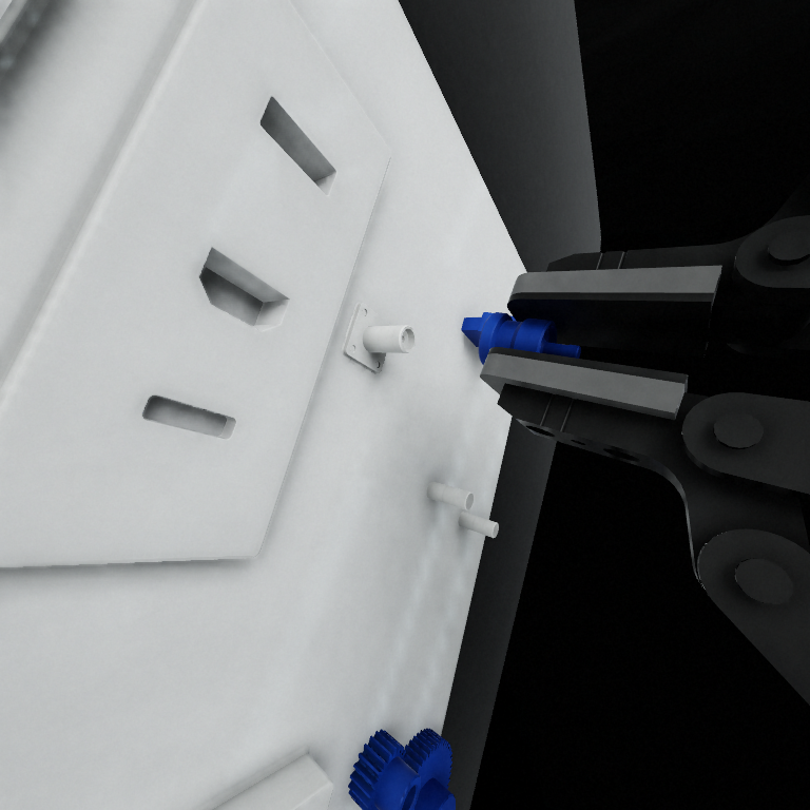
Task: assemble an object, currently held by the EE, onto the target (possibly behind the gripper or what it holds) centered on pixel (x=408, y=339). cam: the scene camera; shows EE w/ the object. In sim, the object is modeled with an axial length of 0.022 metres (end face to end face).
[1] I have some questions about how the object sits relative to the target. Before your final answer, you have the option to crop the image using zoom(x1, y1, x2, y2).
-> zoom(340, 220, 620, 500)
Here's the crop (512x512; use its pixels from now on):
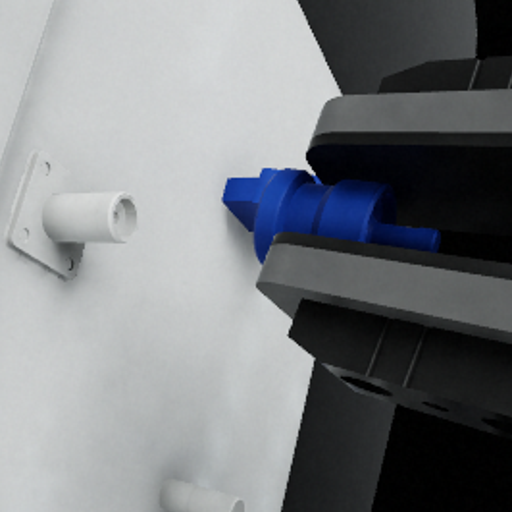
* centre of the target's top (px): (125, 217)
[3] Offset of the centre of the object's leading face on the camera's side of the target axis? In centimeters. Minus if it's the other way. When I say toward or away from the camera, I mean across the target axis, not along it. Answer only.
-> -0.21
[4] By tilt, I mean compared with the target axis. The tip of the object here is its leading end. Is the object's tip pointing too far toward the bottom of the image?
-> No
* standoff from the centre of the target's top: 2.53 cm
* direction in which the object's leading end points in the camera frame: [-0.78, -0.25, 0.58]
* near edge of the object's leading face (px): (253, 219)
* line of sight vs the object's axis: 65 degrees
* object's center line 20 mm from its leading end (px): (422, 242)
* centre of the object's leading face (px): (276, 219)
